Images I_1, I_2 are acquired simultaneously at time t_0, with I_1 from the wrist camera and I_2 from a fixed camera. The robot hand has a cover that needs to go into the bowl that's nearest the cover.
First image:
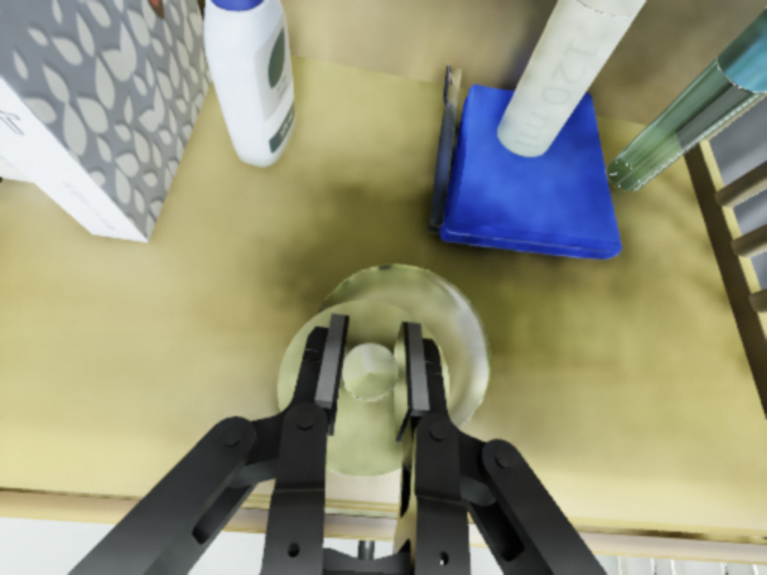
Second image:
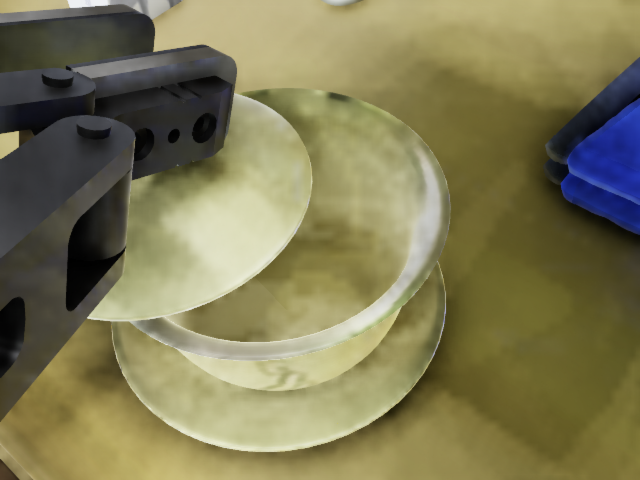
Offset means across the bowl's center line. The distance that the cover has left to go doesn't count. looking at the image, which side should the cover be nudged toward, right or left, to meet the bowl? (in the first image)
right

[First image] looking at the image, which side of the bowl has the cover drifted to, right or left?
left

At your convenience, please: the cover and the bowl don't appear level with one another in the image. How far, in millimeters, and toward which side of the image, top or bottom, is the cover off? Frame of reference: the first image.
Toward the bottom, 17.6 mm

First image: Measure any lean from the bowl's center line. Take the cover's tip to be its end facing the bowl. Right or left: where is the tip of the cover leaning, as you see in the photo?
right

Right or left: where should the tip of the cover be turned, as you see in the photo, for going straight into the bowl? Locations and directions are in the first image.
left
